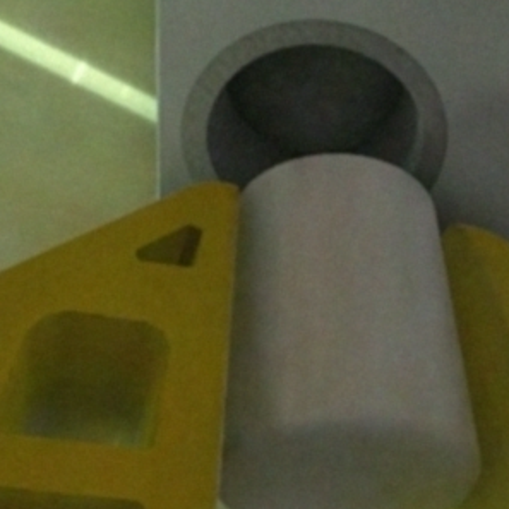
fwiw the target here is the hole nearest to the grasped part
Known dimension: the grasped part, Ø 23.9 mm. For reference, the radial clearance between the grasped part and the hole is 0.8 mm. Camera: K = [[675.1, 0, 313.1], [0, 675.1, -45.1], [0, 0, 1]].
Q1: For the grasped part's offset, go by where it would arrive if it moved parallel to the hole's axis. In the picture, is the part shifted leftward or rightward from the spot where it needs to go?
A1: It's shifted rightward.
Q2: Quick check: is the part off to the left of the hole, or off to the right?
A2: It's off to the right.
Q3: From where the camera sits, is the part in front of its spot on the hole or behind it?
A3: behind
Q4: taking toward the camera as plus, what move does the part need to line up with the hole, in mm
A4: +9 mm
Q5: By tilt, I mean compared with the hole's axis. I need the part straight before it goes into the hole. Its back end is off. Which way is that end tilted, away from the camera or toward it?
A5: Away from the camera.
